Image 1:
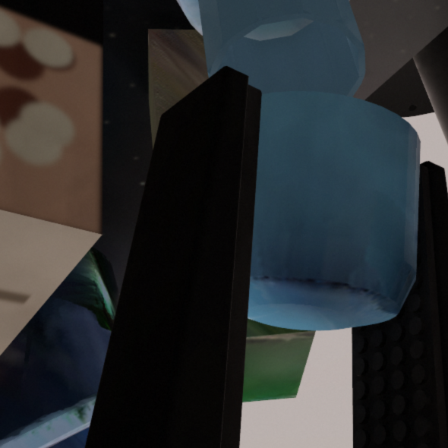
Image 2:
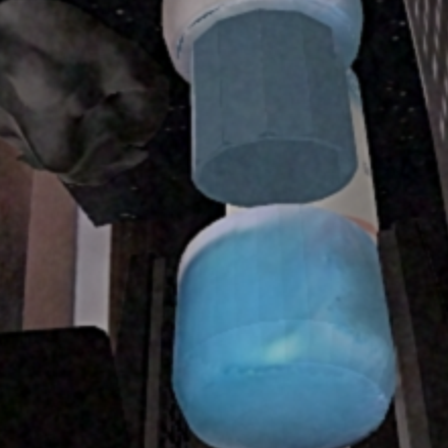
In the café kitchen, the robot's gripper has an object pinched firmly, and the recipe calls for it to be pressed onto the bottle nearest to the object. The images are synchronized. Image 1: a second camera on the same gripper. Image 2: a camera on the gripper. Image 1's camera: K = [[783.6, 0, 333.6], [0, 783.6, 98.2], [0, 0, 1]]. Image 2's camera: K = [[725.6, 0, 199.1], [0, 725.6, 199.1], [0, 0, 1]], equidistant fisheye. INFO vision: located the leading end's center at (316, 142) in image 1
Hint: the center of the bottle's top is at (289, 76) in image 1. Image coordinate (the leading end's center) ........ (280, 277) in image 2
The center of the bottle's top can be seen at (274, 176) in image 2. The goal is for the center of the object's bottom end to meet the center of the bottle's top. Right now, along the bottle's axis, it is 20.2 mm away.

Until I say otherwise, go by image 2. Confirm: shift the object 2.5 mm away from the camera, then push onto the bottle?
No. That move goes the wrong way. Tilt the object's back end 22° away from the camera, pivoting on its leading end. Shift the object 2.5 mm towards the camera. Then slide it straight on.
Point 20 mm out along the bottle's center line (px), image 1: (306, 148)
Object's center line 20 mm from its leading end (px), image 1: (306, 245)
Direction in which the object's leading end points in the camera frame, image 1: [0.07, -0.87, 0.48]
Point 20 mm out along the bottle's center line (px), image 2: (281, 272)
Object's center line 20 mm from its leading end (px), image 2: (284, 365)
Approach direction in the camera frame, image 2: [-0.02, -0.91, 0.41]
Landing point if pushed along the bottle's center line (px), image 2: (274, 181)
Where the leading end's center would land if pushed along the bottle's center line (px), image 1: (298, 69)
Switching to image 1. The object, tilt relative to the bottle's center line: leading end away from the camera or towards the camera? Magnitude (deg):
14° towards
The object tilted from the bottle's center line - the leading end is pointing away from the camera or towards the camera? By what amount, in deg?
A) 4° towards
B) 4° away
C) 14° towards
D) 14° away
C
